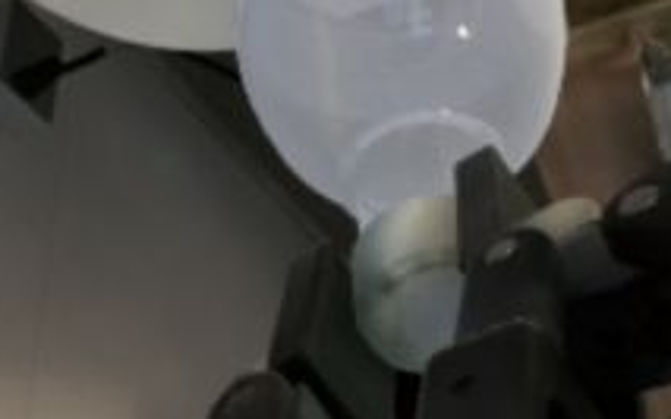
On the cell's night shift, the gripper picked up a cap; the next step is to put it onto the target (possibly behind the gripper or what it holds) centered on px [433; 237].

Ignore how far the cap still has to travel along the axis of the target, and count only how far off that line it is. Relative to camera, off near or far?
Far
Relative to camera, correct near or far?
Near
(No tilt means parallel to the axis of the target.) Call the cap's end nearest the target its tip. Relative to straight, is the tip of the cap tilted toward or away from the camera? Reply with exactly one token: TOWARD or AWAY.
AWAY
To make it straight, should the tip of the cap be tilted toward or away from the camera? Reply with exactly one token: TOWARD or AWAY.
TOWARD
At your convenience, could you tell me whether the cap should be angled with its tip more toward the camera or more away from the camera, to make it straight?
Toward
